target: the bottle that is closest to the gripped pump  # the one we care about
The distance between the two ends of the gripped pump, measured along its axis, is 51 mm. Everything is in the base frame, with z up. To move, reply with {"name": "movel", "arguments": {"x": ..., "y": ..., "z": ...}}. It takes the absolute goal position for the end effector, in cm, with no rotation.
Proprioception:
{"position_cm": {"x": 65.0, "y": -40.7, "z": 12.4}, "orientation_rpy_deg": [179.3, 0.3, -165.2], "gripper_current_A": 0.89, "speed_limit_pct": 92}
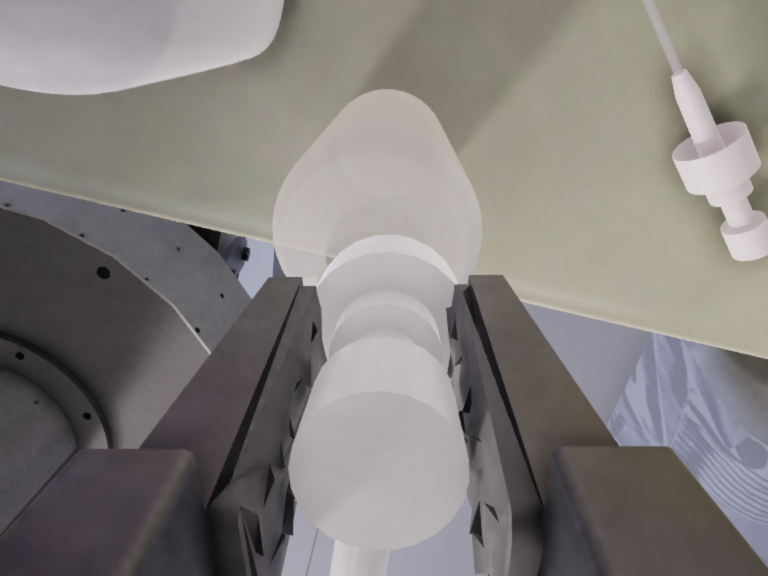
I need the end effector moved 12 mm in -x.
{"name": "movel", "arguments": {"x": 63.8, "y": -40.7, "z": 12.4}}
